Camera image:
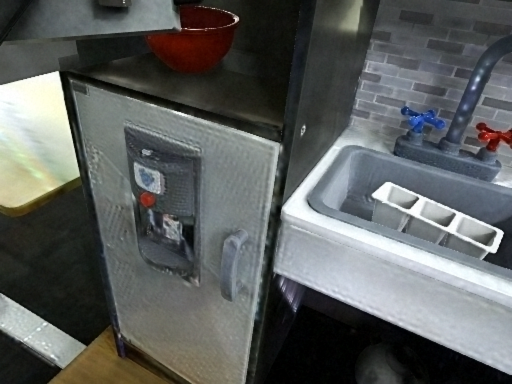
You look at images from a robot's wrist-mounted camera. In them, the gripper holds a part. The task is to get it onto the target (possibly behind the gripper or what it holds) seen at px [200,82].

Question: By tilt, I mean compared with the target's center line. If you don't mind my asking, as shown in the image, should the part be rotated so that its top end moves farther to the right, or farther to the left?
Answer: Its top end should move 2.1° farther to the right.
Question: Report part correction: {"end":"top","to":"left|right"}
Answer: {"end":"top","to":"right"}
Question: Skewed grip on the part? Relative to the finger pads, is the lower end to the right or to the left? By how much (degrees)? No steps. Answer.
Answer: Left, 7.0°
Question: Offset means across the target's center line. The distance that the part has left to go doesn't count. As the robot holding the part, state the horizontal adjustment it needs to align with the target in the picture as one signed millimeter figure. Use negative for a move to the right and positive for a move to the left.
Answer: -11.2 mm
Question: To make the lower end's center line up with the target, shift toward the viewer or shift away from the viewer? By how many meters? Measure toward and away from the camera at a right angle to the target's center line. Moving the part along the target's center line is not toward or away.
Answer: Hard to tell from this view: probably between 0.0070 m toward and 0.0100 m away. A closer look or another angle would help.
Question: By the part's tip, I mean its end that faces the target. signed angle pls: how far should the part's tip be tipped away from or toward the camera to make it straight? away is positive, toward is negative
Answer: -4.7°
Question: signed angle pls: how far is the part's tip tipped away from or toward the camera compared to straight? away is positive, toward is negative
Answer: +4.7°
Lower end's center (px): (191, 66)
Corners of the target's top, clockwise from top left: (65, 70), (151, 52), (328, 93), (281, 132)
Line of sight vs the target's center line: 73.4°
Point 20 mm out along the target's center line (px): (201, 65)
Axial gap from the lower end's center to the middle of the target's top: 0.0199 m
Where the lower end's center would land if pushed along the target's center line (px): (191, 83)
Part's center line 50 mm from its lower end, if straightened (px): (190, 18)
